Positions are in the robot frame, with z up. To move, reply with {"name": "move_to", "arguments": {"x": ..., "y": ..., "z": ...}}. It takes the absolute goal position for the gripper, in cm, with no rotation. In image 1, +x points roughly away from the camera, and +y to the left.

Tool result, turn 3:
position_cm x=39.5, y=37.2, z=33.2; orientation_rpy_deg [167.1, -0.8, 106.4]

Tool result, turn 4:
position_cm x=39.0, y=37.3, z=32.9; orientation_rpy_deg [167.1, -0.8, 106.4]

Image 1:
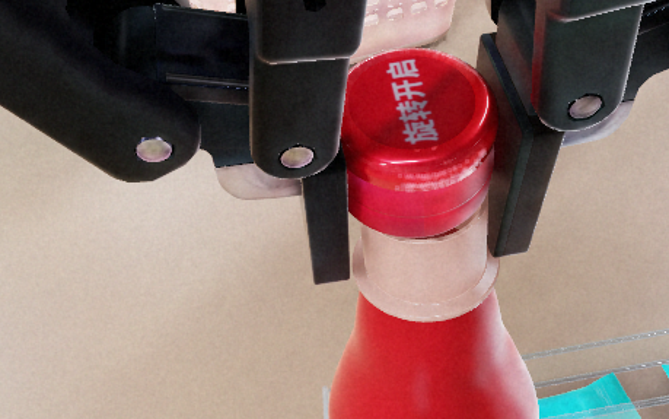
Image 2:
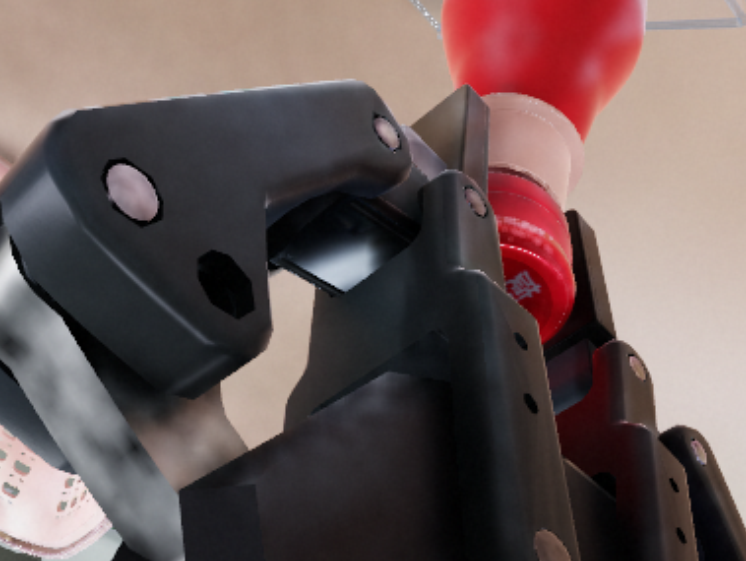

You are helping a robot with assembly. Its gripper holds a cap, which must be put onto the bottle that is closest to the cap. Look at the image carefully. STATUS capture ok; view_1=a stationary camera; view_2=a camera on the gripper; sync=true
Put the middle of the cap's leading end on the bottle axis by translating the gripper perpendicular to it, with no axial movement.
{"name": "move_to", "arguments": {"x": 38.8, "y": 37.1, "z": 32.9}}

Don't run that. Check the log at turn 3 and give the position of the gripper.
x=39.5, y=37.2, z=33.2

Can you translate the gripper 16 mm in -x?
{"name": "move_to", "arguments": {"x": 37.4, "y": 37.3, "z": 32.9}}
